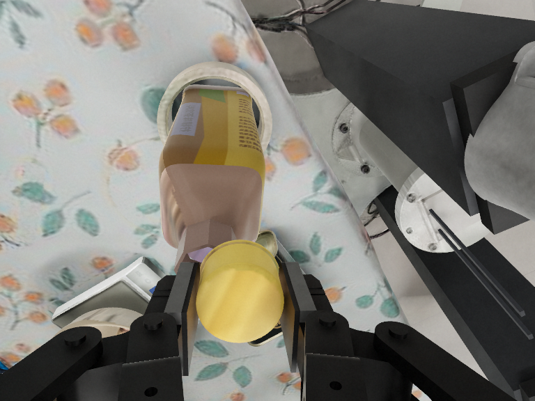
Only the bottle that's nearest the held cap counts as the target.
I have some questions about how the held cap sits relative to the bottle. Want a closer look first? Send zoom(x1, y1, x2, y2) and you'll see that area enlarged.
zoom(70, 160, 310, 400)
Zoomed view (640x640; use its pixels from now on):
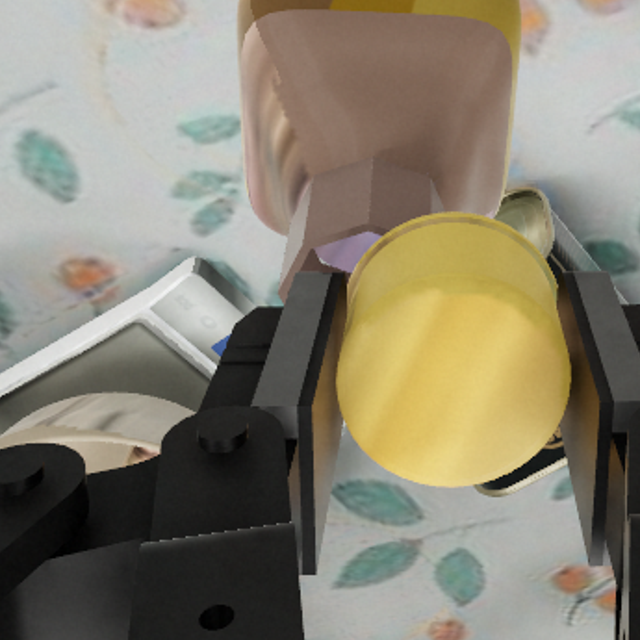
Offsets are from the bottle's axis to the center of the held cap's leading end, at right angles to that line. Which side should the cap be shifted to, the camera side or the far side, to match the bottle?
The far side, 1 mm.
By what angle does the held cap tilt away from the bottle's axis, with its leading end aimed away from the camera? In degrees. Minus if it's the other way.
15
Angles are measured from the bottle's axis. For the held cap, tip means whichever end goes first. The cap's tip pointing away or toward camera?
away
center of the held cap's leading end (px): [452, 313]
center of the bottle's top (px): [367, 295]
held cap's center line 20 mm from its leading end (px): [454, 380]
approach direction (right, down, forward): [-0.09, -0.49, 0.87]
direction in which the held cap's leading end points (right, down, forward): [-0.08, -0.24, 0.97]
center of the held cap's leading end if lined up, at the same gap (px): [365, 319]
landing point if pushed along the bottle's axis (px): [451, 289]
